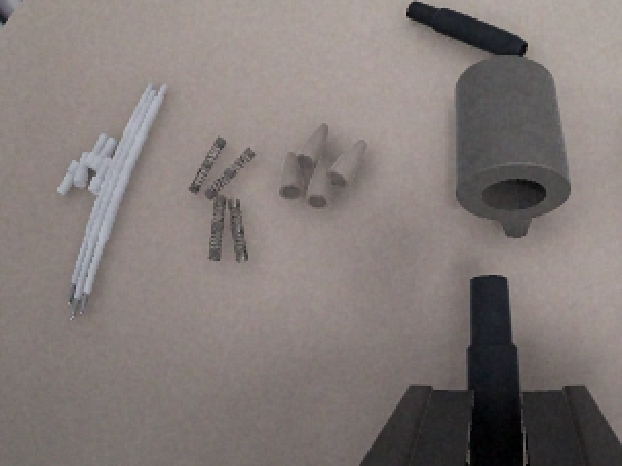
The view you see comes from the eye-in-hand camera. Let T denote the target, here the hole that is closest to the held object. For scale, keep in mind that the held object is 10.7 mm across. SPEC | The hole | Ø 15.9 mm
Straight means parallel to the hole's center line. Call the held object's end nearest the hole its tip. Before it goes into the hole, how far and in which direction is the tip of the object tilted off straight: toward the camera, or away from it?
3° toward the camera
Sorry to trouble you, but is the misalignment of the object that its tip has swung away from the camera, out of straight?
No
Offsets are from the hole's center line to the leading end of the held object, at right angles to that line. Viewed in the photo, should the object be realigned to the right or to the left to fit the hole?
Right
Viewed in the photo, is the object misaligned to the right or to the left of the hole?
Left
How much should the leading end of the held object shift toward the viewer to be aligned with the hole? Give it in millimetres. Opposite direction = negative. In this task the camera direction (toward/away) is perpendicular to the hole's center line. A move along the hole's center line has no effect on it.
-9
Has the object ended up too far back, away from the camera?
No
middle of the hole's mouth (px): [513, 195]
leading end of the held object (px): [488, 280]
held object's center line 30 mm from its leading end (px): [495, 428]
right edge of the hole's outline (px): [546, 193]
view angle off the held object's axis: 75 degrees
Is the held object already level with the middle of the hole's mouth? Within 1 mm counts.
no
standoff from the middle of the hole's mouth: 24 mm
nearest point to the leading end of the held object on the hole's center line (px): [520, 292]
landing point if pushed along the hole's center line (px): [484, 177]
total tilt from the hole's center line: 3 degrees
